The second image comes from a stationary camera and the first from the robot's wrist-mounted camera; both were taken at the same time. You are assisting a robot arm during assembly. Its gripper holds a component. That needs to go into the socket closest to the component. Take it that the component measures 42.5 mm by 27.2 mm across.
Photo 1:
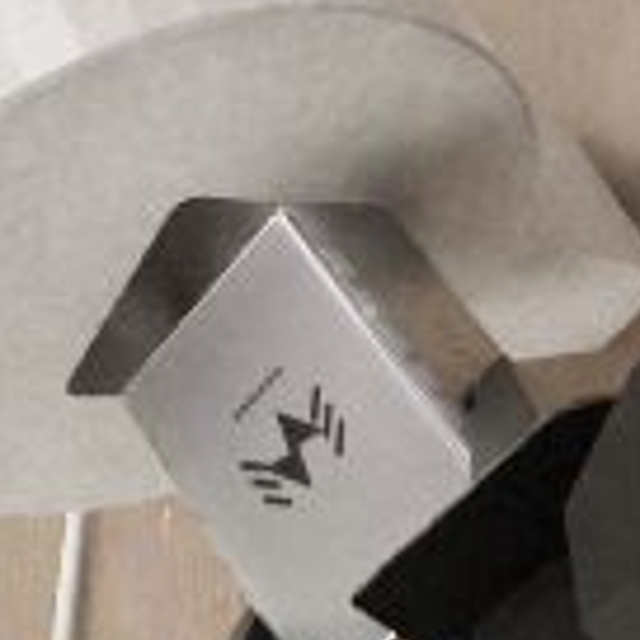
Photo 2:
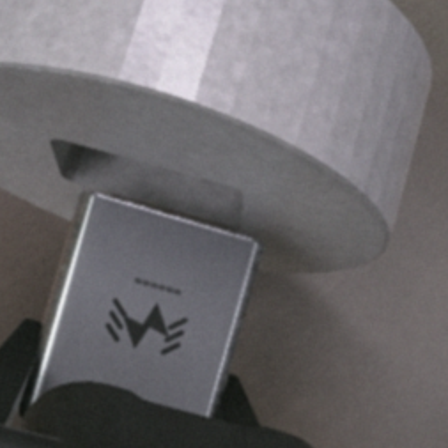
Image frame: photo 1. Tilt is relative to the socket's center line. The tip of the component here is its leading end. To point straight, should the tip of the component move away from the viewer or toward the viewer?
away
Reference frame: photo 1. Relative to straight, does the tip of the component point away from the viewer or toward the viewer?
toward
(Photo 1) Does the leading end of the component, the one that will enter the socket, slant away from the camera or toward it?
toward
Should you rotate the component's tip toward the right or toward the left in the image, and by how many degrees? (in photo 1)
Toward the right, 10°
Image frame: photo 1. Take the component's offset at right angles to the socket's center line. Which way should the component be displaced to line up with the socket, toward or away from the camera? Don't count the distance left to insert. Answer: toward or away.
away
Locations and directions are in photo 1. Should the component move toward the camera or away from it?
away
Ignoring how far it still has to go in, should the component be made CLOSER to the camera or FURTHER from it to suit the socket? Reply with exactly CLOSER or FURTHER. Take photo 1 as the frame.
FURTHER
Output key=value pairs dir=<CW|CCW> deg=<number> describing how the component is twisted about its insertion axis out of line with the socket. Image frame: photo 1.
dir=CW deg=12
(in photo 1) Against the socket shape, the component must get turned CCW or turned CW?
CCW
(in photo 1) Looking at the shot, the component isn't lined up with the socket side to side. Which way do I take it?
Left
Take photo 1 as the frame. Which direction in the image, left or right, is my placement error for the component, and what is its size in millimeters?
Right, 7.1 mm
